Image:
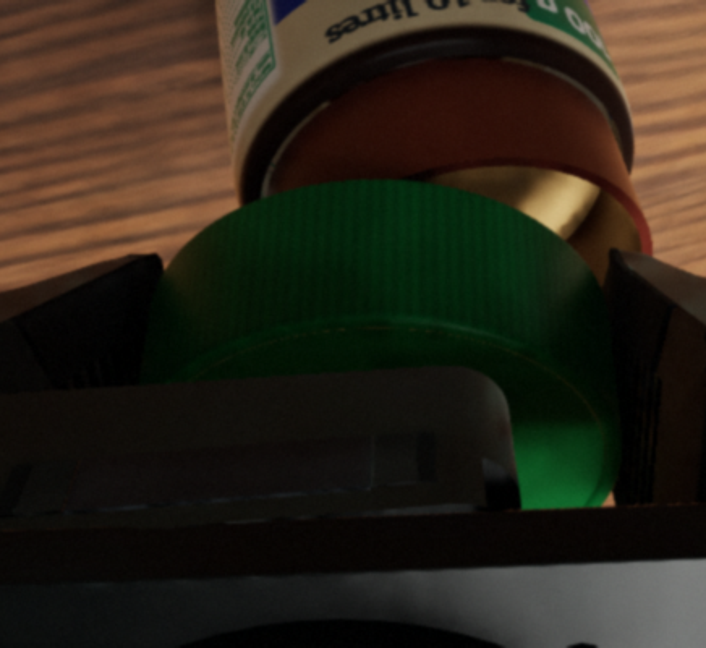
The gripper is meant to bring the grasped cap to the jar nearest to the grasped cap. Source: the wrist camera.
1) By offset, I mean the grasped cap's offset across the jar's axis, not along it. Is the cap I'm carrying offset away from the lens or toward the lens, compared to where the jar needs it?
It's offset toward the lens.
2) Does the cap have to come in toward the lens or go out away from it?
out
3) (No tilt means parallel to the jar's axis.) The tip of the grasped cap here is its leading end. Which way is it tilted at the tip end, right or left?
right
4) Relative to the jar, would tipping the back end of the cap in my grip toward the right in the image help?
Yes
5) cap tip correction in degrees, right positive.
-9
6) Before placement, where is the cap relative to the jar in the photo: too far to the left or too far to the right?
It's too far to the left.
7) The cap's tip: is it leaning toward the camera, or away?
away
